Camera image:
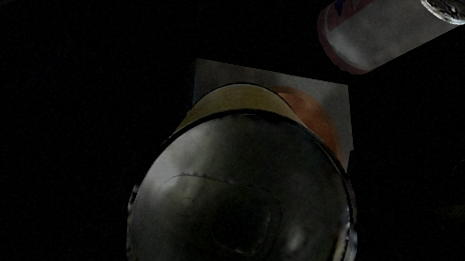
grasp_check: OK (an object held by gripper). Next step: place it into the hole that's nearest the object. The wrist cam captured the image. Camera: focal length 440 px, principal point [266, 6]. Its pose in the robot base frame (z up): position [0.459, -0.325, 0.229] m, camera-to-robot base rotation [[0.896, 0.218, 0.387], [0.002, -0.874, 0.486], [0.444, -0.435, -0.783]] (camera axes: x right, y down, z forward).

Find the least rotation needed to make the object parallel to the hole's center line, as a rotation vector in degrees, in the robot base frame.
[-24, 21, 0]

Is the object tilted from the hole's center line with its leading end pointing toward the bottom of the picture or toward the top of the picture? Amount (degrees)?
Up, 13°

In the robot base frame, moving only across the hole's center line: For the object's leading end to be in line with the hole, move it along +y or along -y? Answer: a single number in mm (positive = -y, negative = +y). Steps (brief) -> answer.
Move toward the bottom of the picture ≈ 9.8 mm, along [0.41, -0.91, 0.00]
Move to the far side ≈ 33.4 mm, along [0.91, 0.41, 0.00]
y: 9.8 × -0.91 + 33.4 × 0.41 = 4.8 mm
So: -4.8

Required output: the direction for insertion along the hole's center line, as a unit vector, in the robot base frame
[0.00, 0.00, -1.00]

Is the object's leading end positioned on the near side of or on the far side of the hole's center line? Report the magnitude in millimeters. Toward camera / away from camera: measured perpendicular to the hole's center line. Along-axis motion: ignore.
Near side, 33.4 mm

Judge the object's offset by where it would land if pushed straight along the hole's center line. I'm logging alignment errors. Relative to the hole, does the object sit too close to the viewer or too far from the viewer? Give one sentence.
It sits too close to the viewer.

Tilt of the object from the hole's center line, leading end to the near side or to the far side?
Far side

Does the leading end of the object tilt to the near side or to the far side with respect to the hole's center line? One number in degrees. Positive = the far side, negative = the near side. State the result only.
30
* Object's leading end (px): [241, 144]
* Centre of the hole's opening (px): [289, 149]
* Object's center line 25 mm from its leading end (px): [241, 159]
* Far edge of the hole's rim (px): [331, 130]
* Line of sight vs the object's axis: 12°
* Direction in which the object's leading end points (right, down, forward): [-0.06, 0.10, 0.99]
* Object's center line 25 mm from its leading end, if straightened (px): [267, 132]
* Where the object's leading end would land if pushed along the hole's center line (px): [223, 152]
